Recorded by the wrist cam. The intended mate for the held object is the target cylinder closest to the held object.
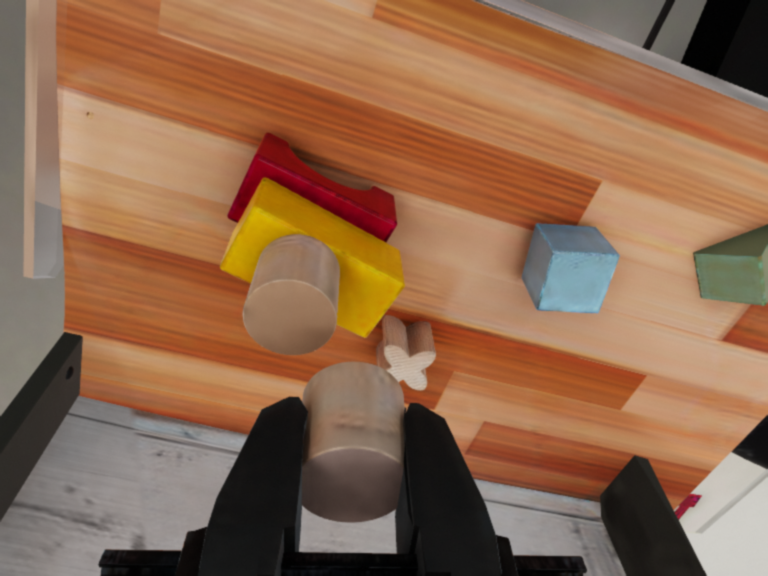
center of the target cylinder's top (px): (289, 319)
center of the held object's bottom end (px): (353, 398)
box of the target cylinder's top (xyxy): [242, 279, 336, 356]
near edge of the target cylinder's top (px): (291, 279)
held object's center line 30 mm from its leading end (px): (351, 486)
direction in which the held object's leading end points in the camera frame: [-0.03, -0.55, 0.84]
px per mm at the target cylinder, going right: 3.3
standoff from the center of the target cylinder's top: 20 mm
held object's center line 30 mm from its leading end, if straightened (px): (352, 485)
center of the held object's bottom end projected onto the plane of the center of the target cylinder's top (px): (353, 354)
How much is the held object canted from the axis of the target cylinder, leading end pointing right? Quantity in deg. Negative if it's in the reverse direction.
0
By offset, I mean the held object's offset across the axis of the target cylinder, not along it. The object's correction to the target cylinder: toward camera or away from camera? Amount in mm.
Toward camera, 12 mm.
